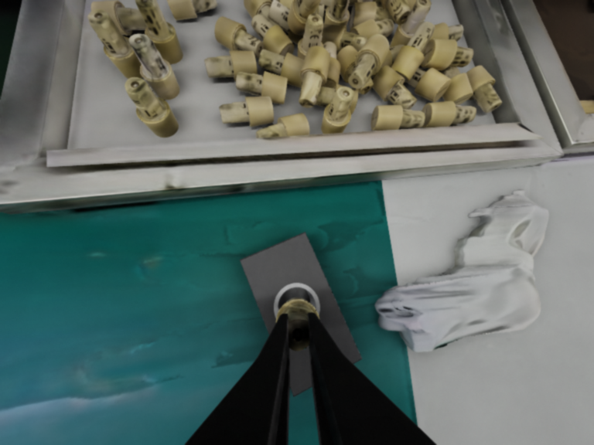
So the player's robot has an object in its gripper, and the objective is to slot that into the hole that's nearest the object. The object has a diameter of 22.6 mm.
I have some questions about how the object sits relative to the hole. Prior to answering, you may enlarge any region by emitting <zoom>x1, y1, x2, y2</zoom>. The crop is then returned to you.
<zoom>240, 270, 350, 380</zoom>
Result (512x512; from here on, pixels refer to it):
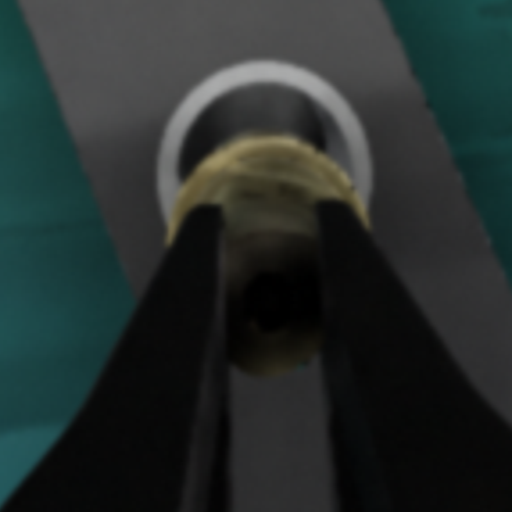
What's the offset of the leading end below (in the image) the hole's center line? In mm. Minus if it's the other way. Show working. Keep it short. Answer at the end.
Leading end at (267, 210), hole at (265, 174)
Gap along the axis ≈ 2.2 mm
Pushed straight in, it lands at (266, 206)
Its miss has a component of 32.5 px toward the bottom of the picture
Scale that way ≈ 8.16 px/mm
Offset = 32.5 / 8.16 = 4.0 mm
=> 4.0
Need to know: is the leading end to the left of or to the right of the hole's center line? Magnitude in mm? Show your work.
Leading end at (267, 210), hole at (265, 174)
Gap along the axis ≈ 2.2 mm
Pushed straight in, it lands at (266, 206)
Its miss has a component of 0.6 px to the right
Scale that way ≈ 7.68 px/mm
Offset = 0.6 / 7.68 = 0.1 mm
=> right, 0.1 mm
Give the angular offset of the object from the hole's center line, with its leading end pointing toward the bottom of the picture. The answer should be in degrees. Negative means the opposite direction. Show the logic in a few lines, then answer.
Leading end at (267, 210)
30 mm back along its center line: (270, 269)
If it were straight, that would be at (297, 270)
The difference has a component of 1.0 px toward the top of the picture
At about 10.8 px/mm, that's 1.0 / 10.8 = 0.1 mm
Its tail end leans asin(0.1 / 30) = 0° that way
=> 0
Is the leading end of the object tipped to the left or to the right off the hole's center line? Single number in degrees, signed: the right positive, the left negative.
5
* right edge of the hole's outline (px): (354, 172)
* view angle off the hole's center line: 11°
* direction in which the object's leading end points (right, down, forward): [-0.01, 0.20, 0.98]
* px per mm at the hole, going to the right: 7.7
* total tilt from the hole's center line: 5°
